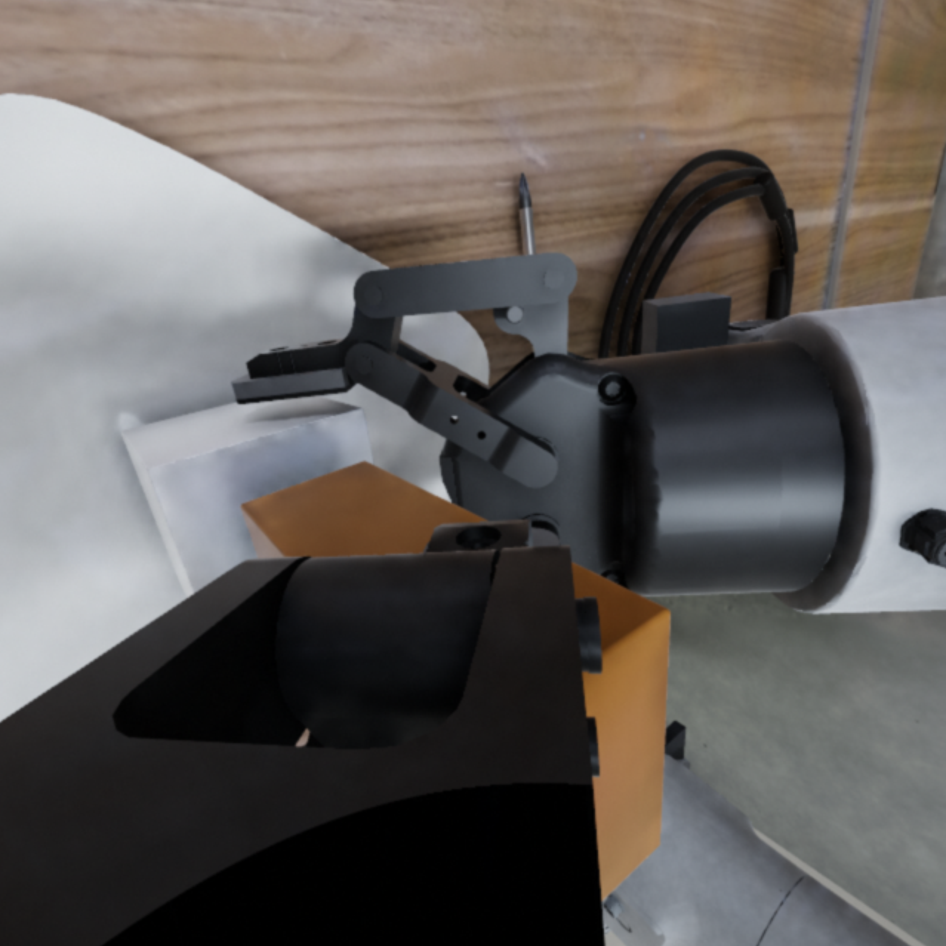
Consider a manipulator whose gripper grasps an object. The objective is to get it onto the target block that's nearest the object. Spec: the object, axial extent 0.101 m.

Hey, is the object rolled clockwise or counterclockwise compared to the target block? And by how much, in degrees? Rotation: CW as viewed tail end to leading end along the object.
counterclockwise, 1.3°

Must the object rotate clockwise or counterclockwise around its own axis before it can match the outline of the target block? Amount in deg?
clockwise, 1.3°

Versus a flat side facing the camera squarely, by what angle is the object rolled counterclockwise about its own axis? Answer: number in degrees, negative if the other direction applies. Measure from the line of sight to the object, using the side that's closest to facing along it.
-26.1

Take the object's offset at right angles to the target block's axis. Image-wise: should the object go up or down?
Up

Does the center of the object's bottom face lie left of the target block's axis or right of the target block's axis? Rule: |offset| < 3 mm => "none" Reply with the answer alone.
right

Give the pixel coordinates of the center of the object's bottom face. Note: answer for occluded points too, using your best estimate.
(328, 563)

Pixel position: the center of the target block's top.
(293, 532)

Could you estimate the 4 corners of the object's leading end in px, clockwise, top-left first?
(238, 503), (365, 459), (399, 609), (293, 662)

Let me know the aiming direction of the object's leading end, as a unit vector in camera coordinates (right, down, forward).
[-0.54, -0.29, 0.79]

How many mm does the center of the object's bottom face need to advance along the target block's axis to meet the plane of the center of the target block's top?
17 mm

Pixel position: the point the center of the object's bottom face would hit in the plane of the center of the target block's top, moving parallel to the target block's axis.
(306, 544)

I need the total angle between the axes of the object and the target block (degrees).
2.3°
